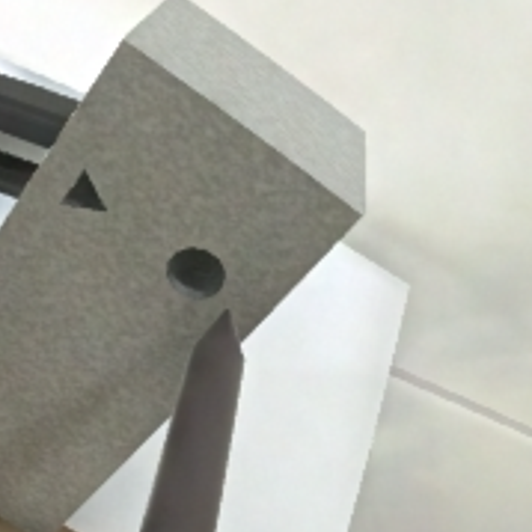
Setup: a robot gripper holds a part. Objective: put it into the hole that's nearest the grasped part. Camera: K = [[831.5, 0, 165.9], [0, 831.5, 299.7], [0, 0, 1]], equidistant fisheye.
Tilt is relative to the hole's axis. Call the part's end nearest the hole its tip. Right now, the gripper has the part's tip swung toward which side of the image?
Left

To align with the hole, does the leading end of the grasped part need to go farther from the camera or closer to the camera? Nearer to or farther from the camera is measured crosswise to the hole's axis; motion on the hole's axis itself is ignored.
closer

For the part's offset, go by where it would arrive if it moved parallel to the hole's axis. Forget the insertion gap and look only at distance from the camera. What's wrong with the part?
Too far from the camera.

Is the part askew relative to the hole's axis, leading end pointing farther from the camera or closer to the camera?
farther

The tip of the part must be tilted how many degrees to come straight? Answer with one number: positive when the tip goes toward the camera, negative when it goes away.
+3°

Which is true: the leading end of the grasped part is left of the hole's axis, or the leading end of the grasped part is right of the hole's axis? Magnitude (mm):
6.7 mm right

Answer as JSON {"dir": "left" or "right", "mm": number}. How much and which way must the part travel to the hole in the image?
{"dir": "left", "mm": 6.7}

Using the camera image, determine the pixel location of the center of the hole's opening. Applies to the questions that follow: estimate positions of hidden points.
[195, 273]

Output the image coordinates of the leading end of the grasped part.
[227, 311]

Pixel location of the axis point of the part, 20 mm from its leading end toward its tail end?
[211, 382]

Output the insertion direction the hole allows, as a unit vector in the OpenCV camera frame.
[0.21, -0.52, 0.83]

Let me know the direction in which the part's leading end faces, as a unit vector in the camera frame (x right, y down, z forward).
[0.17, -0.48, 0.86]

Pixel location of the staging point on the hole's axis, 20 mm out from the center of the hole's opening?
[170, 342]

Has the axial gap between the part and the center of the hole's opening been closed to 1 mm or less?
no

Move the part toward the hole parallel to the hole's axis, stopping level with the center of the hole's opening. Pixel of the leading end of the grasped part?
[232, 291]
